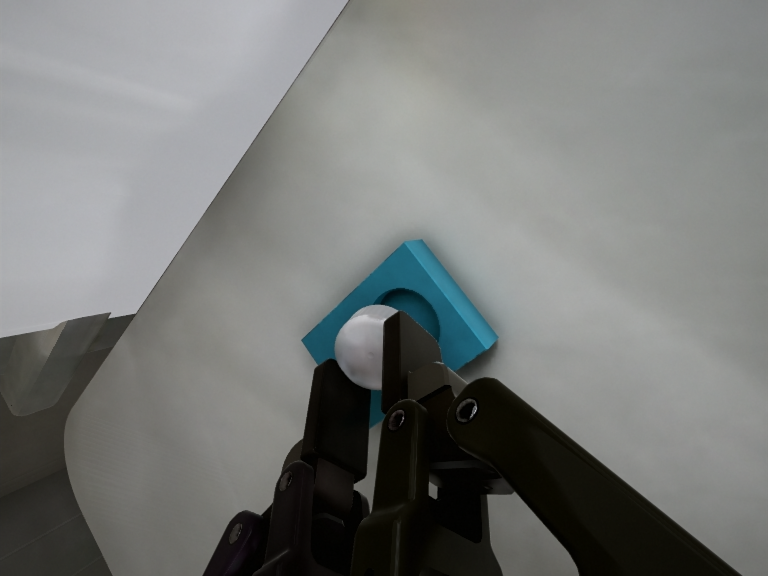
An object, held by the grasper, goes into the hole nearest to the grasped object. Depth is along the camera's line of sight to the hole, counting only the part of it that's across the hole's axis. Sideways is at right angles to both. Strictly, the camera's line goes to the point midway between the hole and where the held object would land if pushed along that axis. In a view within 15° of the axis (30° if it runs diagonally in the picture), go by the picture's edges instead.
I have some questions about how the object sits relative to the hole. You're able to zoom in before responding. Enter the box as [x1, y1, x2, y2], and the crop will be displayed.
[340, 240, 500, 400]
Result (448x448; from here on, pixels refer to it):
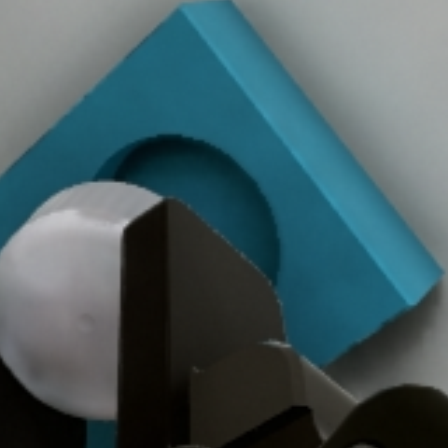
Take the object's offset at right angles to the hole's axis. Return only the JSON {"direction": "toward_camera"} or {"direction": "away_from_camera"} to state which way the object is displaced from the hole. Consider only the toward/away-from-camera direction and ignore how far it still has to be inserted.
{"direction": "toward_camera"}
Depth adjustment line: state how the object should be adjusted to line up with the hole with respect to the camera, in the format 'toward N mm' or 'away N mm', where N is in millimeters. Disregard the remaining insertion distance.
away 2 mm
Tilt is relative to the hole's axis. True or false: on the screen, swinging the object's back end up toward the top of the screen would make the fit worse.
False
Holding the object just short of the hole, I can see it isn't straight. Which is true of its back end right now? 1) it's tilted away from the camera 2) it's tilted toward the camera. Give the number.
2
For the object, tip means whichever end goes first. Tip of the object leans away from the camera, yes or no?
Yes
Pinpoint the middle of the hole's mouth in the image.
(175,244)
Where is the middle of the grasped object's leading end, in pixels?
(115,282)
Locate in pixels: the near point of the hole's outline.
(264,196)
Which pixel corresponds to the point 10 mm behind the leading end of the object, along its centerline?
(91,315)
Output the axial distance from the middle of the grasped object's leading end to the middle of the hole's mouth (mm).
23 mm
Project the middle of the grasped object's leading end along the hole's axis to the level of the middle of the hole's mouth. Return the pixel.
(189,242)
